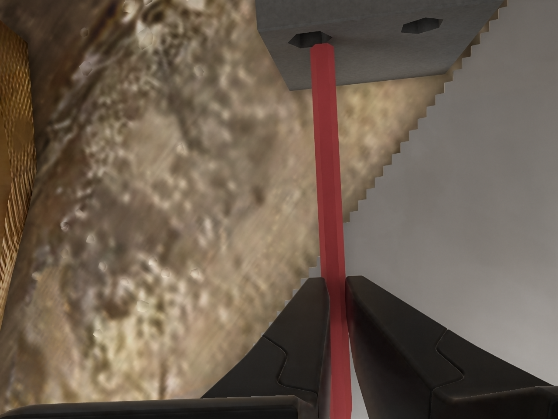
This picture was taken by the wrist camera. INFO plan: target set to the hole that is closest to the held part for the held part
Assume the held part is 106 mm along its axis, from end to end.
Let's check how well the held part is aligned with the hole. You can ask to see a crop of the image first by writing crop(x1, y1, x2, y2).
crop(230, 10, 380, 160)
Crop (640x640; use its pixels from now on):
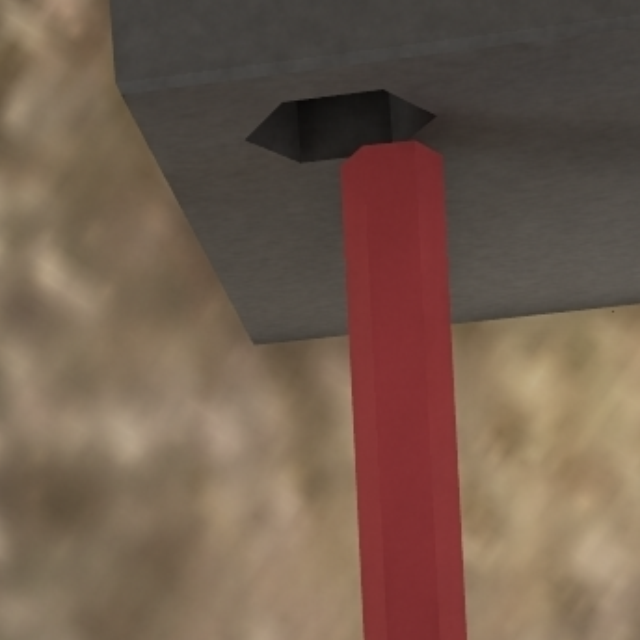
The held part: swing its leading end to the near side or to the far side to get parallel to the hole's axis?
Near side
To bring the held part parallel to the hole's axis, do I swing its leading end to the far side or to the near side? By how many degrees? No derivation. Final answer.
Near side, 3°
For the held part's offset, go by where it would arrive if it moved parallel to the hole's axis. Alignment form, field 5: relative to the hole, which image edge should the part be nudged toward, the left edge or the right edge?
Left edge
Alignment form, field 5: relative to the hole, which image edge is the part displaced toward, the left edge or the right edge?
Right edge
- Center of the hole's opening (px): (340, 128)
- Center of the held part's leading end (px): (391, 160)
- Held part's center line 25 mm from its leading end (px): (412, 580)
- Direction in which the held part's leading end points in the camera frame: [-0.05, -1.00, 0.04]
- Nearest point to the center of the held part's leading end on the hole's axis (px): (342, 164)
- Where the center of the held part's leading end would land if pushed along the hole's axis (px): (388, 123)
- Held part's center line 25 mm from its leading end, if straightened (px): (421, 583)
